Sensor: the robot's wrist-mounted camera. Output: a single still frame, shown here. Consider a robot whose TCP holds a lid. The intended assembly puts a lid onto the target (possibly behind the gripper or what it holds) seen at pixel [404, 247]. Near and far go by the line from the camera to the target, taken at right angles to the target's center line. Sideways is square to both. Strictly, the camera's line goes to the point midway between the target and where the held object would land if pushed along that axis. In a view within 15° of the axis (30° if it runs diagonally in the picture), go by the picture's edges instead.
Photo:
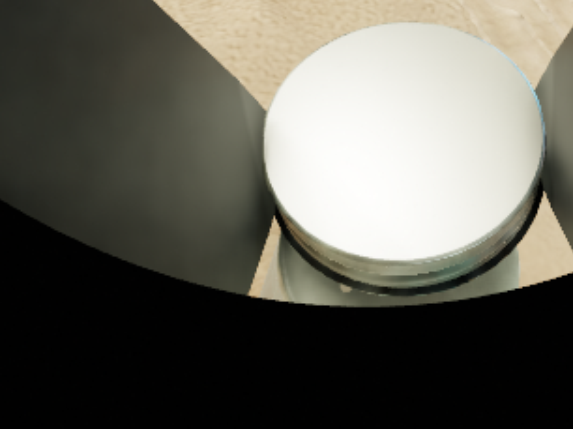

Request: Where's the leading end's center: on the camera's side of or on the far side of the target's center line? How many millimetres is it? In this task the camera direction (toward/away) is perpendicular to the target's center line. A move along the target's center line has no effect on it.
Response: Far side, 10.5 mm

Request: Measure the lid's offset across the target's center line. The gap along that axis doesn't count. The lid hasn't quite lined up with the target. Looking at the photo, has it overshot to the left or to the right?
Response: It has overshot to the left.

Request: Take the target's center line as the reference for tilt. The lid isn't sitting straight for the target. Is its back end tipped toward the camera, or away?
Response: Toward

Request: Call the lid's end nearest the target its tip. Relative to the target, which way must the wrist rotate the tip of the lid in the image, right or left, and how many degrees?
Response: Left, 14 degrees
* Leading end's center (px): (407, 162)
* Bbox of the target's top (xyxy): [278, 143, 520, 376]
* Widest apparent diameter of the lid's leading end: 277 px
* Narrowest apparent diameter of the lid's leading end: 241 px
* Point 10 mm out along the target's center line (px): (419, 219)
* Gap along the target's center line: 6.2 mm
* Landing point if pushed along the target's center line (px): (399, 181)
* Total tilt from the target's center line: 16 degrees
